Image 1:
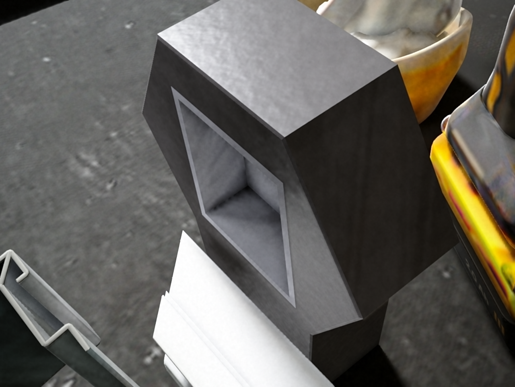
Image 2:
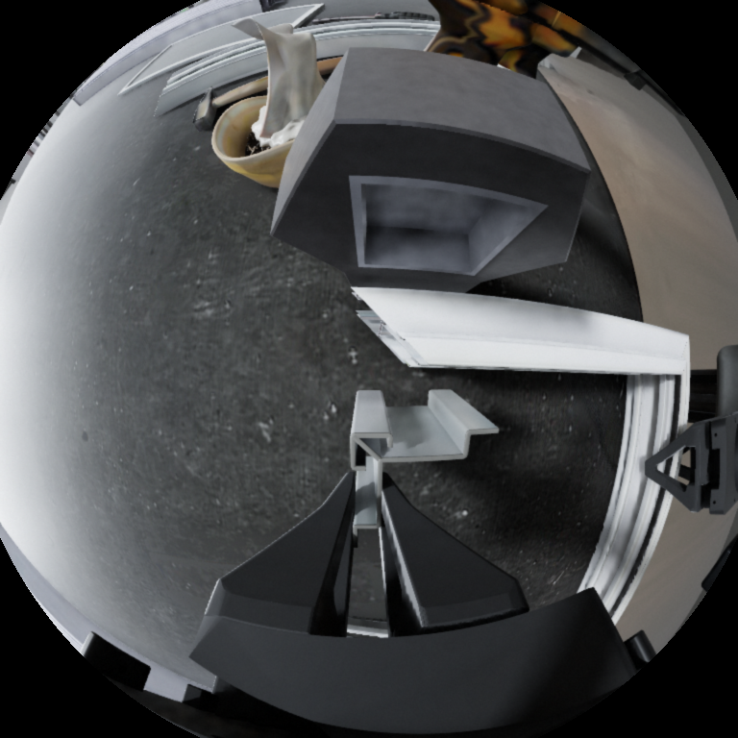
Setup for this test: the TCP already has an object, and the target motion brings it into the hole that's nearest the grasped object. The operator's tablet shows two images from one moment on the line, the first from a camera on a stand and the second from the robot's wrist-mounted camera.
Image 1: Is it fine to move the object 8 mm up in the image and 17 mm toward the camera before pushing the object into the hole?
Not yet. Swing the object's rear end 7 degrees up in the image and 7 degrees toward the camera, pivoting on its leading end. Then make that move, and guide it straight in.
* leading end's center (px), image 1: (87, 331)
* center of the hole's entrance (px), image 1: (235, 201)
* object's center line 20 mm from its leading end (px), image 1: (39, 373)
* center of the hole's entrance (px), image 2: (433, 238)
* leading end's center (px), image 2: (413, 406)
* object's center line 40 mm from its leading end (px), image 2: (409, 489)
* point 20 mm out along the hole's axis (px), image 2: (434, 288)
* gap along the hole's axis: 63 mm
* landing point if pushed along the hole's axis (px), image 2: (416, 257)
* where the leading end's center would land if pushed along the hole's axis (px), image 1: (236, 229)
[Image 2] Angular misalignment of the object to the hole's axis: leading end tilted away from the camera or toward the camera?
toward
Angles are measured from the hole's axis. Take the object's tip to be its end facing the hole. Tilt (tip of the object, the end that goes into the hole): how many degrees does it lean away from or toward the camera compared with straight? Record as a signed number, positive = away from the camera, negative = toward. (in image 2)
-10°
